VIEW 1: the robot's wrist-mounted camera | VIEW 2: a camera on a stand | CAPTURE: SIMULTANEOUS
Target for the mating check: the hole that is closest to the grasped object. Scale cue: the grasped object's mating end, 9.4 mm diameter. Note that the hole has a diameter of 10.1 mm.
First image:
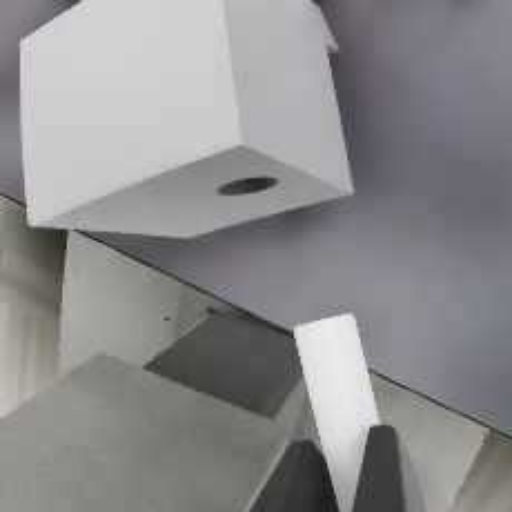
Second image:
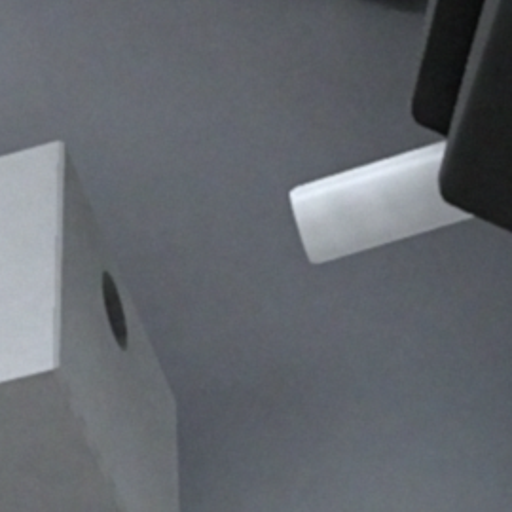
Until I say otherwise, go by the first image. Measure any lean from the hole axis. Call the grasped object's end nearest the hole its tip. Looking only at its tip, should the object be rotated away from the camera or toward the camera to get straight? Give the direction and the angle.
Toward the camera, 1.9°
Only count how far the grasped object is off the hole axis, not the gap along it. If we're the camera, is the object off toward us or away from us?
toward us
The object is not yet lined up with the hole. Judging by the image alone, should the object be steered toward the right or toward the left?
Toward the left
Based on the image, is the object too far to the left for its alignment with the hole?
No
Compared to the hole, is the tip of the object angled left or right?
Left.
